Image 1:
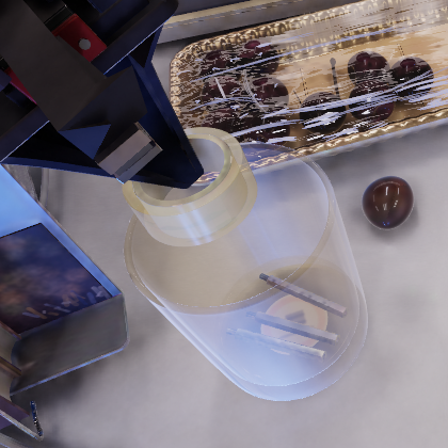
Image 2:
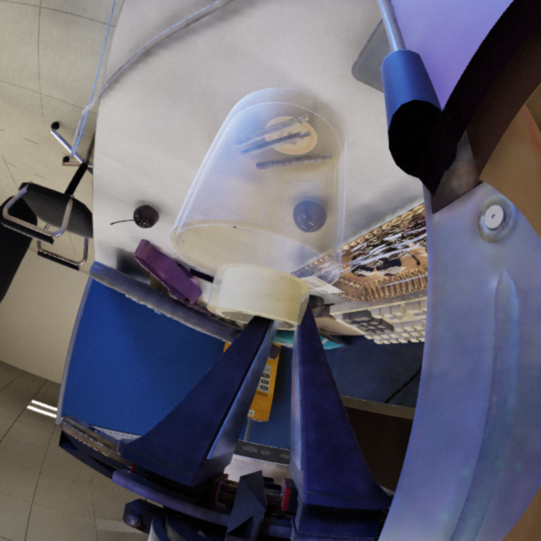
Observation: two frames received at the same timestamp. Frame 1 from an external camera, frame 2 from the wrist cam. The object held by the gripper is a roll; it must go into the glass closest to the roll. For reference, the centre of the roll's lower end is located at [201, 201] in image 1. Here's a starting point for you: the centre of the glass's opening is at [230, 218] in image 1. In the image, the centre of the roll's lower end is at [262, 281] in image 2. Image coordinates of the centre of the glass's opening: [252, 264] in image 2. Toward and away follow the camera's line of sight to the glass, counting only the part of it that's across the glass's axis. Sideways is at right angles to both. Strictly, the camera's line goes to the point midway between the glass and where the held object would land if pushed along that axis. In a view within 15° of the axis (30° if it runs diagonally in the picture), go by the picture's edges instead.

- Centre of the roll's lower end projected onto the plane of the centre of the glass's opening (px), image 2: [266, 262]

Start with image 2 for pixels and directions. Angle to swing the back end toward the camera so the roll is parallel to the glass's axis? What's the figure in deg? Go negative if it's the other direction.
1
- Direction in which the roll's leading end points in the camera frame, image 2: [0.19, -0.93, 0.30]

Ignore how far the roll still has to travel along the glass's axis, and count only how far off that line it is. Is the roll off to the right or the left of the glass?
It's off to the right.

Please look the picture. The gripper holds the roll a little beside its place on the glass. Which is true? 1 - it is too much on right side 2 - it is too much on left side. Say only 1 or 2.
1
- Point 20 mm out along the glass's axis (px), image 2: [243, 306]
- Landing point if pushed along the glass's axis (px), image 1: [209, 215]
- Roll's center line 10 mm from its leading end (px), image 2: [258, 303]

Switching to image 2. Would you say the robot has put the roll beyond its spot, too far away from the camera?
No

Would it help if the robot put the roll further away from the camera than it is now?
Yes
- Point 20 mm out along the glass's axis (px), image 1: [210, 183]

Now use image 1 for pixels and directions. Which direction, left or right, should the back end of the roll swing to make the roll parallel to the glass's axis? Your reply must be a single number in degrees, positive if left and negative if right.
1
